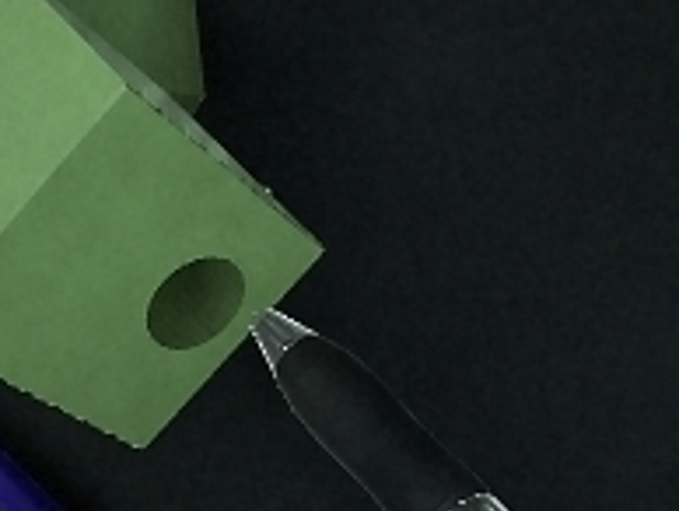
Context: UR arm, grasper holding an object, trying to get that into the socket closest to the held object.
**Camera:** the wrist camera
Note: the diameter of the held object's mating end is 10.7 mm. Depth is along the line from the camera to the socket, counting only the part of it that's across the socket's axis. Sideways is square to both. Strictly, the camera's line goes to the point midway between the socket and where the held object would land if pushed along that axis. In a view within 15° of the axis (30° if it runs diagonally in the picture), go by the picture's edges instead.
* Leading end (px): (260,317)
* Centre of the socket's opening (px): (196,304)
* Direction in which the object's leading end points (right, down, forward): [-0.60, -0.59, 0.55]
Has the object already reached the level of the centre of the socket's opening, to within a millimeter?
No
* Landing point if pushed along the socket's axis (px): (210,261)
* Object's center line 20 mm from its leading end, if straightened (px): (344,411)
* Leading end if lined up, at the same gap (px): (244,361)
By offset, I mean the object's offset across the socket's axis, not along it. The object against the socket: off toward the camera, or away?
toward the camera
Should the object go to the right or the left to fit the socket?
It should go to the left.
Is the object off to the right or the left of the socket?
It's off to the right.
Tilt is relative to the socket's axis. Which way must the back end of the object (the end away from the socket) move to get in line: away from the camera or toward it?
Toward it
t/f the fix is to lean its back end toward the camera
true
